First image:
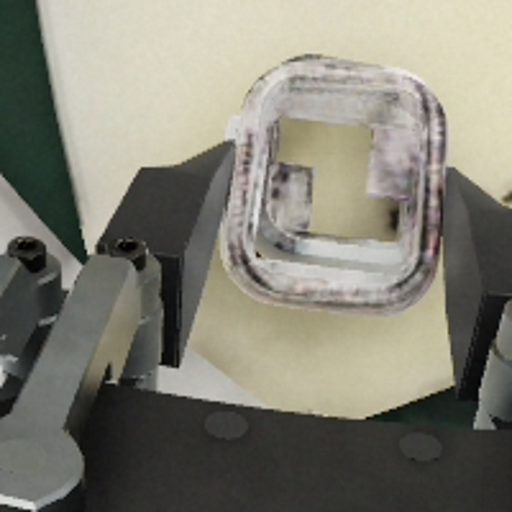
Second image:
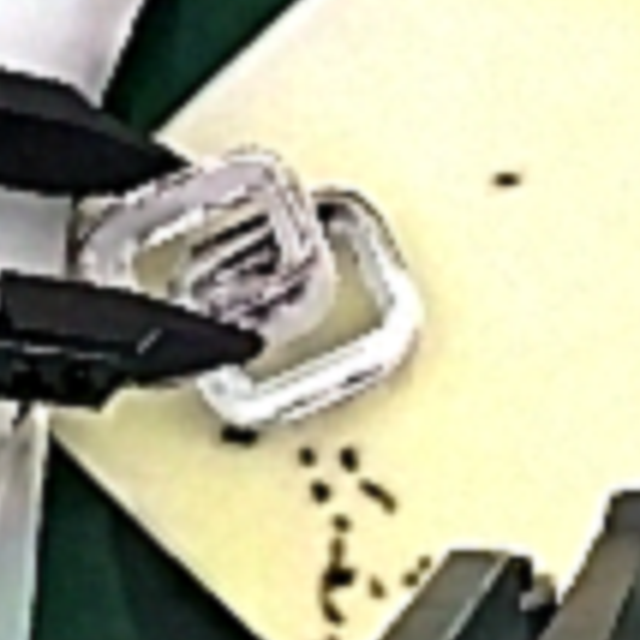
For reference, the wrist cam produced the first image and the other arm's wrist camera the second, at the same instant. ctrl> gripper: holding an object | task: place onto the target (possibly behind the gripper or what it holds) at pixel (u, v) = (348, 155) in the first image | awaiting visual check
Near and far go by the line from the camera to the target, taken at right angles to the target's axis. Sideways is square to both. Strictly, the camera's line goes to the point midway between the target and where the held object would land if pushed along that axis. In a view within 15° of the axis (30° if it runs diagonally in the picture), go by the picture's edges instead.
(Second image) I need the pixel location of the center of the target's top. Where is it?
(286, 291)

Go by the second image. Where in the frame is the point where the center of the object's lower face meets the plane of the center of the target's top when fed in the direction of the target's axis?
(226, 301)

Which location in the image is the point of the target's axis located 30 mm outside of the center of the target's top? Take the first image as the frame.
(378, 104)

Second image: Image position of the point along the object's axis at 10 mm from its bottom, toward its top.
(195, 253)

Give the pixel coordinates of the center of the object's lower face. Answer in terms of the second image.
(212, 280)

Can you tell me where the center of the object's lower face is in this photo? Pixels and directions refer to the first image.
(335, 194)

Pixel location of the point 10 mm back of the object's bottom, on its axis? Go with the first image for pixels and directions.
(338, 179)

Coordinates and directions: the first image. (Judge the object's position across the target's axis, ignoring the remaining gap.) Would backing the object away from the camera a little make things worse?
No

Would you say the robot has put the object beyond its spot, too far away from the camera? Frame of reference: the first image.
No

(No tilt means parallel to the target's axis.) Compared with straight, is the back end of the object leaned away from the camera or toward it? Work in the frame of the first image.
Toward the camera

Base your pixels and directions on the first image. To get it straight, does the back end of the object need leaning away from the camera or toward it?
Away from the camera

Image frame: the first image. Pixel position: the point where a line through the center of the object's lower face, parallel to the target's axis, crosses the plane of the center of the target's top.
(327, 207)

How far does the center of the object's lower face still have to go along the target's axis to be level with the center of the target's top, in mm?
10.0 mm

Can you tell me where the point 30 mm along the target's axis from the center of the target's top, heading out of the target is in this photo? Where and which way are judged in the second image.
(246, 223)
